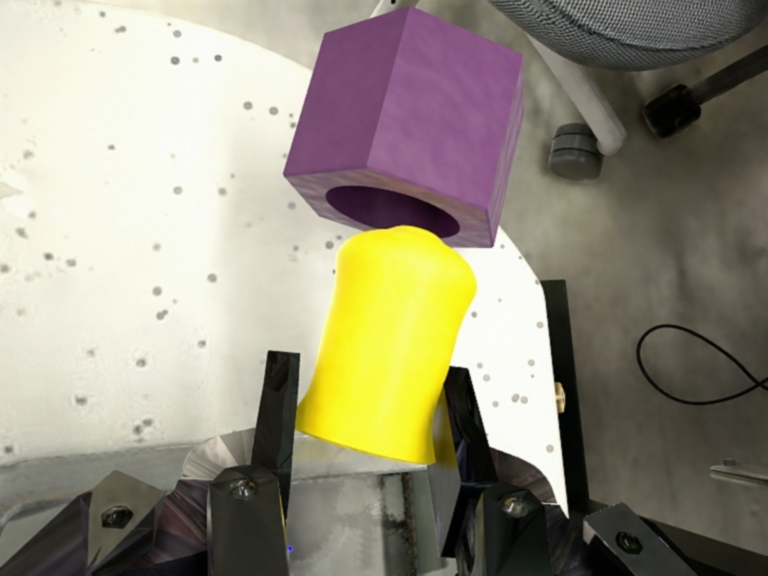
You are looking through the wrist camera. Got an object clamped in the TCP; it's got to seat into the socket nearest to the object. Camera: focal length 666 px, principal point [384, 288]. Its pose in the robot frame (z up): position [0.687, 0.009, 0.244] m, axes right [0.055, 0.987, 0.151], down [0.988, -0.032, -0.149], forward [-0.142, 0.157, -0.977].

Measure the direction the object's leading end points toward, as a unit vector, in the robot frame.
[-0.95, 0.31, 0.07]

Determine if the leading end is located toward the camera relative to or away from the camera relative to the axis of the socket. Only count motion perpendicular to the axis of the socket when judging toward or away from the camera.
toward

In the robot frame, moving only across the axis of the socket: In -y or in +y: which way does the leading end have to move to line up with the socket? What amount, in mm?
-y, 5.1 mm

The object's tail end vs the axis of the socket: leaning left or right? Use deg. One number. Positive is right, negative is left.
-1

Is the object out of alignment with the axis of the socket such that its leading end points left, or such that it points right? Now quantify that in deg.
right, 1 degree

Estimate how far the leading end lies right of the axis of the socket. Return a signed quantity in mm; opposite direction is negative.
7.0

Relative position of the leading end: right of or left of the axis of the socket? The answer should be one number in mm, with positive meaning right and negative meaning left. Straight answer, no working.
7.0

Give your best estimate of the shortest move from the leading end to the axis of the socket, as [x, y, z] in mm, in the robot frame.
[-1.6, -5.1, -15.1]

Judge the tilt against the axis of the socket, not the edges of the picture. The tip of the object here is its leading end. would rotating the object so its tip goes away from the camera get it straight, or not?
yes

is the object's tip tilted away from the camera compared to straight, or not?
no

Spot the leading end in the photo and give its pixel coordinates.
[418, 230]

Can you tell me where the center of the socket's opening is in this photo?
[392, 214]

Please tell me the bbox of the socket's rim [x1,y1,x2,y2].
[325, 185, 459, 238]

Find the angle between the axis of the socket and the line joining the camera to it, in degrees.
73 degrees

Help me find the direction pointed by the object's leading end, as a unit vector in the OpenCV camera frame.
[0.26, -0.96, 0.12]

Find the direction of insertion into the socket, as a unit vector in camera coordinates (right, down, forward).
[0.25, -0.95, 0.18]

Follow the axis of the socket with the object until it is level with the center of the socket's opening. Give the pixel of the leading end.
[424, 203]
